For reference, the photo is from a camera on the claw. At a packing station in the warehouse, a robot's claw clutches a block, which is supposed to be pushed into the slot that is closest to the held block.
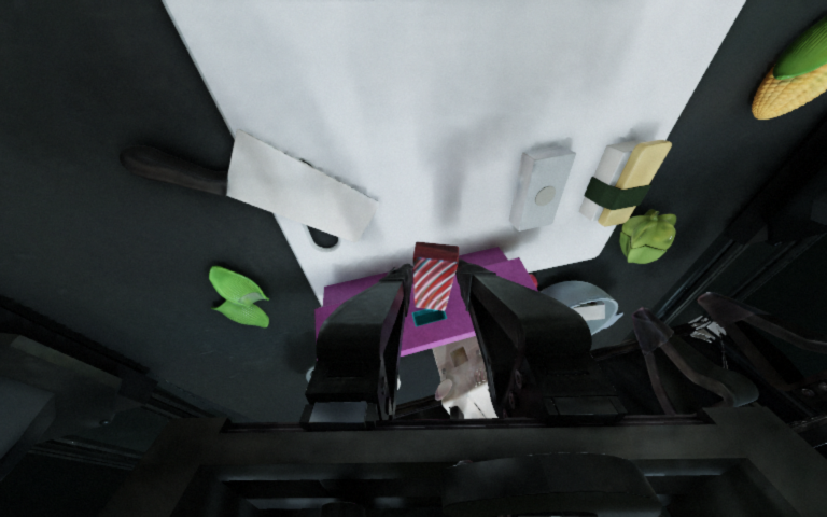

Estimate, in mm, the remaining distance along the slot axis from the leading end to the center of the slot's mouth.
Can't tell exactly at this size: about 9 to 32 mm. A closer look would help.
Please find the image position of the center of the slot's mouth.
[429, 315]
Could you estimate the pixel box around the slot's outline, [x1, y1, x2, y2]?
[413, 305, 445, 326]
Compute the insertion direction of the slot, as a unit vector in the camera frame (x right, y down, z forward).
[0.04, 0.52, 0.85]
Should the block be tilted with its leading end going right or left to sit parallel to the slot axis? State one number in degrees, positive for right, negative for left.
1
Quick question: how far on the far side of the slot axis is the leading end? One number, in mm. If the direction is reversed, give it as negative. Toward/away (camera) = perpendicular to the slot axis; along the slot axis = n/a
5
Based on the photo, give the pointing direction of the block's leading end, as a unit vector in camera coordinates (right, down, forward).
[0.01, 0.53, 0.85]
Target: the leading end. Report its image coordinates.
[430, 302]
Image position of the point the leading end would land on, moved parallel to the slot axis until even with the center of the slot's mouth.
[430, 309]
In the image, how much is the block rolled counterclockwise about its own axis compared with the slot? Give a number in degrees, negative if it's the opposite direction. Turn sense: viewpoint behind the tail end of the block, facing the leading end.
-22
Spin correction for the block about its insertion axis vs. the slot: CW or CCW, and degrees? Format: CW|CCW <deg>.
CCW 22
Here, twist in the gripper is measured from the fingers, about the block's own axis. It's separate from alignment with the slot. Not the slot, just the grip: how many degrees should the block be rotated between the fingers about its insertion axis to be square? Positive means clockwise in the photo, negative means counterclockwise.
-9°
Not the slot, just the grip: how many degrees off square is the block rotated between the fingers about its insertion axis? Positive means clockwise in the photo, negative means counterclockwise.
9°
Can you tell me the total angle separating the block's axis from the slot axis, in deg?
2
